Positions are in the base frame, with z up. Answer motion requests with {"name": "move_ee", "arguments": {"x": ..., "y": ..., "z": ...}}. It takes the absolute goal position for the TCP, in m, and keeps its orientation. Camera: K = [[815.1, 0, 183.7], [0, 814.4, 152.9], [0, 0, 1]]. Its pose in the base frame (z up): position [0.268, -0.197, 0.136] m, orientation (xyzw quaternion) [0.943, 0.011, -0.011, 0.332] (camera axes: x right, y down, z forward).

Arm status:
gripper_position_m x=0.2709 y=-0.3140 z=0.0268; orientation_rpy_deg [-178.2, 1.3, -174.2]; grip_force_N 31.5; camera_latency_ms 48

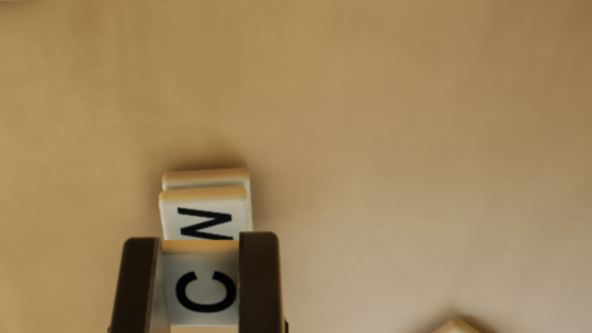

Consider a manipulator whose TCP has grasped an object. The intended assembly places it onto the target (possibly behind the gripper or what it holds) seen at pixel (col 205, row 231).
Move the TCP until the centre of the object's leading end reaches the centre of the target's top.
{"name": "move_ee", "arguments": {"x": 0.2708, "y": -0.3186, "z": 0.0093}}
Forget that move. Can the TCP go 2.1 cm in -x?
{"name": "move_ee", "arguments": {"x": 0.2499, "y": -0.3140, "z": 0.0268}}
